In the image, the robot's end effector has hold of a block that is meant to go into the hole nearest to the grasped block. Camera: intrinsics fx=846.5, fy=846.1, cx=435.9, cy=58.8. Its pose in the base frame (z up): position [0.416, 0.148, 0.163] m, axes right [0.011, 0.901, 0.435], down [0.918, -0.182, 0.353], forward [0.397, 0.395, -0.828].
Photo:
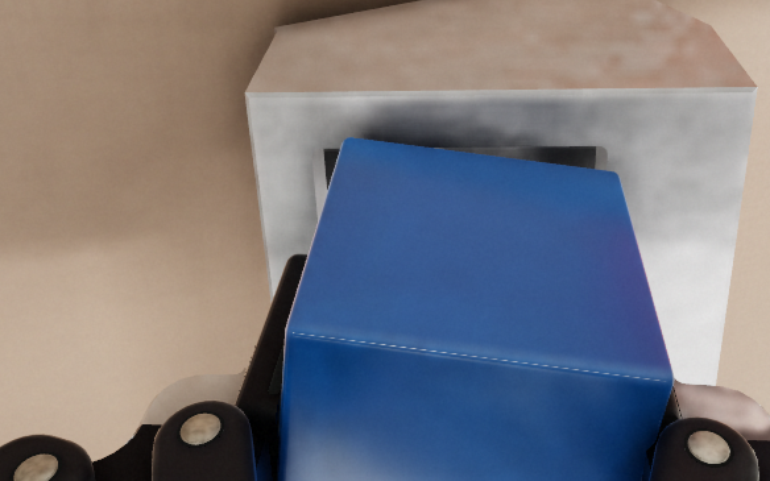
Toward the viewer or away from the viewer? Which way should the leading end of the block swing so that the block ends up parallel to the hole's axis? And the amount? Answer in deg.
away, 0.7°

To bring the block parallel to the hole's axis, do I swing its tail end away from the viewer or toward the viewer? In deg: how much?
toward, 0.7°

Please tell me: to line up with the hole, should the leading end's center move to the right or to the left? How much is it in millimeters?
left, 1 mm

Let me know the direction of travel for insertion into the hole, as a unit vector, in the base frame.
[0.00, 0.46, -0.89]

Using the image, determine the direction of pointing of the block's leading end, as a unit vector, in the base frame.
[-0.01, 0.48, -0.88]

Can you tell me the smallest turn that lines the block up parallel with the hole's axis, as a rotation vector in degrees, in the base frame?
[-2, -1, 0]

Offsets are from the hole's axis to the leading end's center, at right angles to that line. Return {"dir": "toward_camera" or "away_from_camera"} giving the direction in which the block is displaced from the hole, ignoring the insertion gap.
{"dir": "toward_camera"}

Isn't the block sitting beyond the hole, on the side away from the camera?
No

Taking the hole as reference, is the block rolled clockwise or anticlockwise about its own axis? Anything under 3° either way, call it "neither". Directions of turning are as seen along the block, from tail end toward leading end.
clockwise

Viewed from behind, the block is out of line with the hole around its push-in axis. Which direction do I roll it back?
Counterclockwise

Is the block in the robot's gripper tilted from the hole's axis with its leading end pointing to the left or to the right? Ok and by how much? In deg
right, 1.6°
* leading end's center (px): [463, 263]
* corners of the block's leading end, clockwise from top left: [343, 133], [620, 169], [569, 378], [325, 346]
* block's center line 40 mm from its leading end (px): [457, 437]
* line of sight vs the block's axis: 37.7°
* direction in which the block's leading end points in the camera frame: [0.05, -0.41, 0.91]
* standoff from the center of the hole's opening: 3 mm
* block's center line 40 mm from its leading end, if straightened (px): [465, 435]
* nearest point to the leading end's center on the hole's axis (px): [460, 277]
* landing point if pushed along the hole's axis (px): [463, 254]
